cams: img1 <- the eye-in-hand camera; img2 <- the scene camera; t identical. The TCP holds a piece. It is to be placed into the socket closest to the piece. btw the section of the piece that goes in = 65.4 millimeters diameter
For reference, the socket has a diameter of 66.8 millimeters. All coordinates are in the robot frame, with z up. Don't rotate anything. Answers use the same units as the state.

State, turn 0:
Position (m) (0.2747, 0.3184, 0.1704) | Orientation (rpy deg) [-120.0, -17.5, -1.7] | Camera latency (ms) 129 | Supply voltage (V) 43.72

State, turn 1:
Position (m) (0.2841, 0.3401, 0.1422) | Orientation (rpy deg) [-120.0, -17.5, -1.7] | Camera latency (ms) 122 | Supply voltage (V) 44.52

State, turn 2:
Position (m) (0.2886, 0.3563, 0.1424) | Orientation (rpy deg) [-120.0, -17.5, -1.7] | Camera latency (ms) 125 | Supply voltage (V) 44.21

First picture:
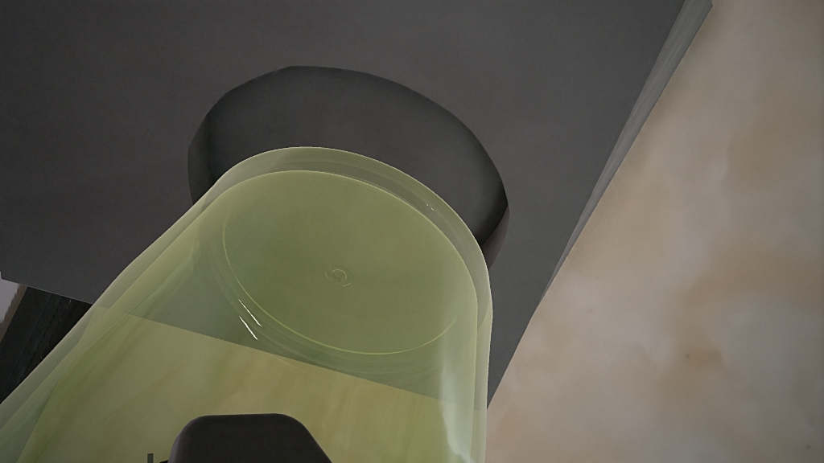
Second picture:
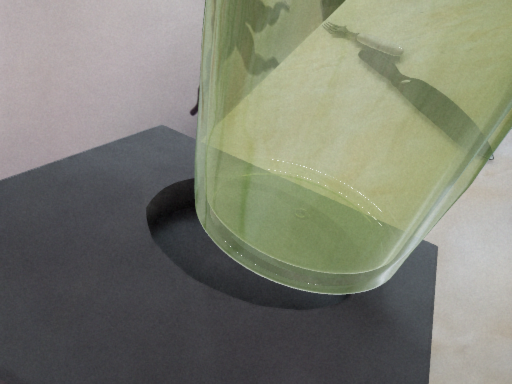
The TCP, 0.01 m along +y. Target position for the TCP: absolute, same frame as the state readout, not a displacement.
(0.2886, 0.3663, 0.1424)

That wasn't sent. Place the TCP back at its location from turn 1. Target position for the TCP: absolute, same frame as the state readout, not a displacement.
(0.2841, 0.3401, 0.1422)
